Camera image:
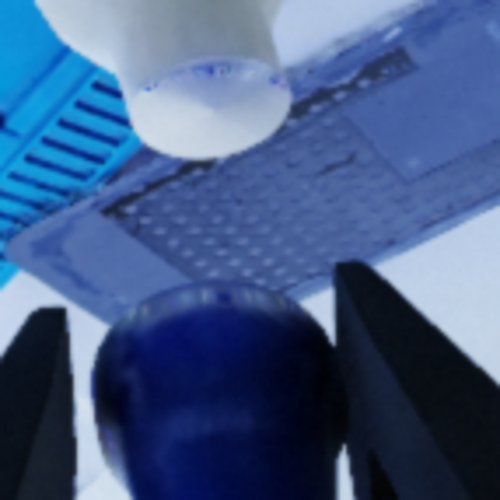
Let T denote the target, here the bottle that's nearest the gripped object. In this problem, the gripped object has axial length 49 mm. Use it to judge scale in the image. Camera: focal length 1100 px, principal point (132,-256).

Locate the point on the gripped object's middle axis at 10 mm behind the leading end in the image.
(229,469)
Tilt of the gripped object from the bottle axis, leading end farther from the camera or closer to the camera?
Farther
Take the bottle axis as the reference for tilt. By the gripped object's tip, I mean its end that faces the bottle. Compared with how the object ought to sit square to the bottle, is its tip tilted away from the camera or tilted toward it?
Away from the camera
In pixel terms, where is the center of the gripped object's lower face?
(213,373)
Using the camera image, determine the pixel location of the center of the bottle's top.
(210,111)
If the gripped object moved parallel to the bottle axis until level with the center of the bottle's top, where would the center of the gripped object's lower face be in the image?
(177,145)
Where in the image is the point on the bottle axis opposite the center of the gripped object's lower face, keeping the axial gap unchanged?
(254,337)
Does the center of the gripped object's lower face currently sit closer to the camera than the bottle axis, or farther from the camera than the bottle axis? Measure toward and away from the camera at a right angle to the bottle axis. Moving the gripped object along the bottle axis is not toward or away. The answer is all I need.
Farther
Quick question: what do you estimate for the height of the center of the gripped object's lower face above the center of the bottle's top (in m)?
0.0251 m
